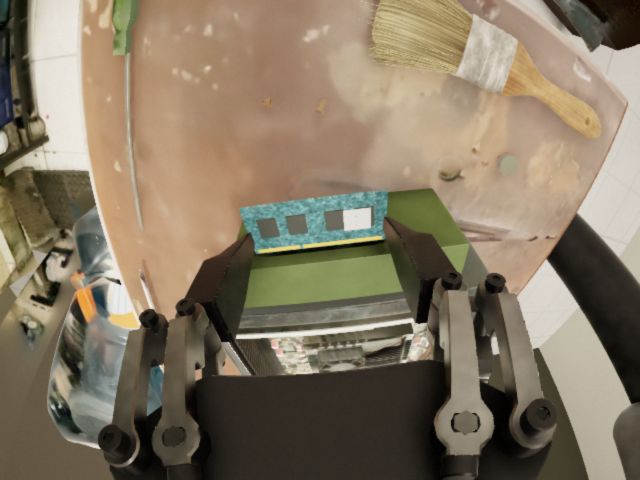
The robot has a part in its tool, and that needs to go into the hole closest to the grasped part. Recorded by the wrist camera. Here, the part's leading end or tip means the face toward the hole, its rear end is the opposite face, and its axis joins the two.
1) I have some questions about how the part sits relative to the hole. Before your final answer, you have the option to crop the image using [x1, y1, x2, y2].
[200, 100, 420, 320]
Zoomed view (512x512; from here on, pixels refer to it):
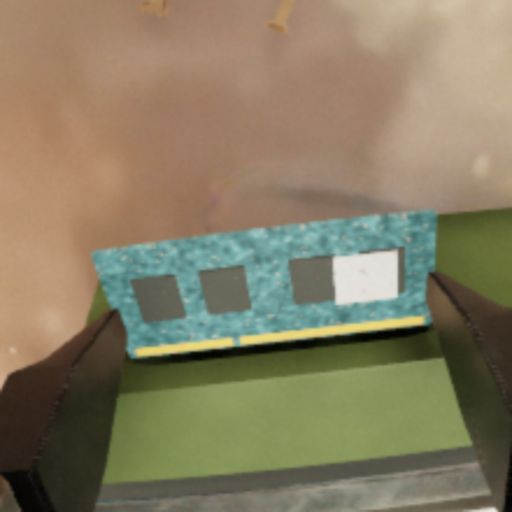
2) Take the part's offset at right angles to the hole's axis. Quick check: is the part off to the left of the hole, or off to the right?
It's off to the left.
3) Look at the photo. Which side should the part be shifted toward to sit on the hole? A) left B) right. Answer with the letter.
B
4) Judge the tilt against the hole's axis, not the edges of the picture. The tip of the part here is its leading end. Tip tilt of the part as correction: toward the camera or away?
As correction, the tip should be tilted 5° toward the camera.
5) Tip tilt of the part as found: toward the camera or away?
As found, the tip is tilted 5° away from the camera.
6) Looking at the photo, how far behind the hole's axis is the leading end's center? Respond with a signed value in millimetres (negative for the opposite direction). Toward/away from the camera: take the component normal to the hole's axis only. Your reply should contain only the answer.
-0.3
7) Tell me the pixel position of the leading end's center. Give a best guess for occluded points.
(279, 340)
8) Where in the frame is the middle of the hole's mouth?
(283, 344)
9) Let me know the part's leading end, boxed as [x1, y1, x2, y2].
[130, 320, 431, 358]
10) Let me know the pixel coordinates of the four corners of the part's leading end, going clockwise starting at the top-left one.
(130, 355), (430, 320), (431, 324), (130, 358)
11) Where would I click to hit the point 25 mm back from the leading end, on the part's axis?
(264, 250)
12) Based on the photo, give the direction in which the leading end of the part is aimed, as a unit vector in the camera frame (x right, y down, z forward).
[0.12, 0.71, 0.69]
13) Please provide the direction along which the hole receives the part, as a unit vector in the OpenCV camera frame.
[0.12, 0.77, 0.63]
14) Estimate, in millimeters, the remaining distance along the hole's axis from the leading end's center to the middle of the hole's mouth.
1.7 mm
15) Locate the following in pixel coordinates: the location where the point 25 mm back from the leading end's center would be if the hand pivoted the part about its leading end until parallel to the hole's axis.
(263, 244)
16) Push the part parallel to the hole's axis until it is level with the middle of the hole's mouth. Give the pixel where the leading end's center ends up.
(280, 345)
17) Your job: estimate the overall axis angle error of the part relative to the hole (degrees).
5°
